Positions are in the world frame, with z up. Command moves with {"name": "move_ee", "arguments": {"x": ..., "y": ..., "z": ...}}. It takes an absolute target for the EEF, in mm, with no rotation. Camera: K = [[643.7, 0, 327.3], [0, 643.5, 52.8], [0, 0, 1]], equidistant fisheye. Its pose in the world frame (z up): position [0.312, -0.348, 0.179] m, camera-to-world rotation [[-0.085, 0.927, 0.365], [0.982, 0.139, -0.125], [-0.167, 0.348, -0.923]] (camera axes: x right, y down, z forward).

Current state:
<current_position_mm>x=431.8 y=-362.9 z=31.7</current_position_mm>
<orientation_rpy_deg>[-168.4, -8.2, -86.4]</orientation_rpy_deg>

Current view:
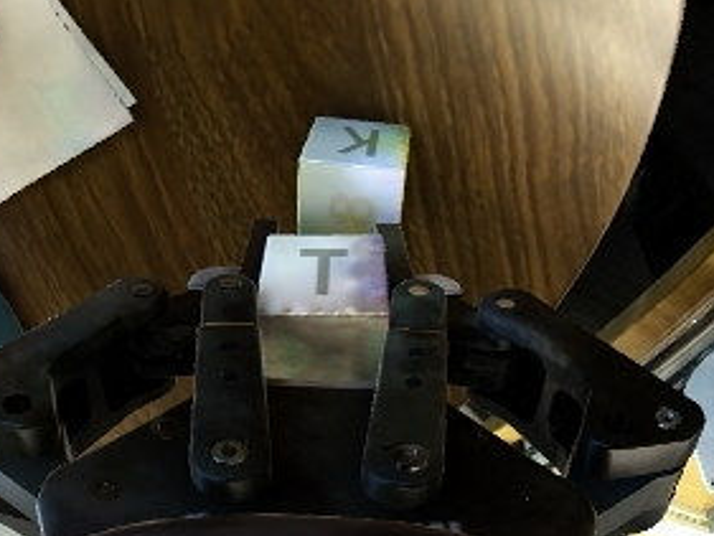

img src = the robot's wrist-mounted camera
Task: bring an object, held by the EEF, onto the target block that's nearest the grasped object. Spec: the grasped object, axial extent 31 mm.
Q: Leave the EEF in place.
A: {"name": "move_ee", "arguments": {"x": 431.8, "y": -362.9, "z": 31.7}}
